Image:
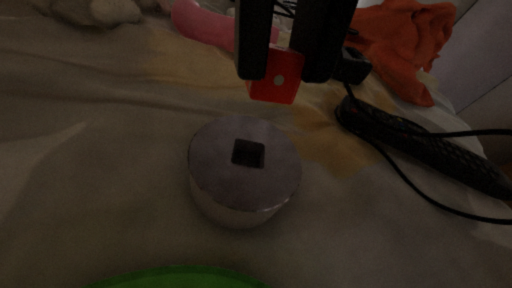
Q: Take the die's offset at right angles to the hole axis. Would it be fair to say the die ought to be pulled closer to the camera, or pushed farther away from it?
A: pulled
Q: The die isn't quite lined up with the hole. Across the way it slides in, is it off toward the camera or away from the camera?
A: away
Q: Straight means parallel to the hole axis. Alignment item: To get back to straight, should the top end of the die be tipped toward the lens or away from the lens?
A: The top end should be tipped 12° toward the lens.
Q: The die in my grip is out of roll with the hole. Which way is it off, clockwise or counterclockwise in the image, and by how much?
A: Counterclockwise, by 10°.
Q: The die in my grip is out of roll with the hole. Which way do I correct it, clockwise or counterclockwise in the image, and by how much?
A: Clockwise, by 10°.
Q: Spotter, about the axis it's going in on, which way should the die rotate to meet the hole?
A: Clockwise
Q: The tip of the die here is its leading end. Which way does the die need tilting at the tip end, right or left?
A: Left
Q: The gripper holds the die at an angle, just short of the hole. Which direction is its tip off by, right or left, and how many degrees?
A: Right, 4 degrees
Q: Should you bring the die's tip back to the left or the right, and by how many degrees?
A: The left, 4°
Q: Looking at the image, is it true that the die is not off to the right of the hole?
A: Yes
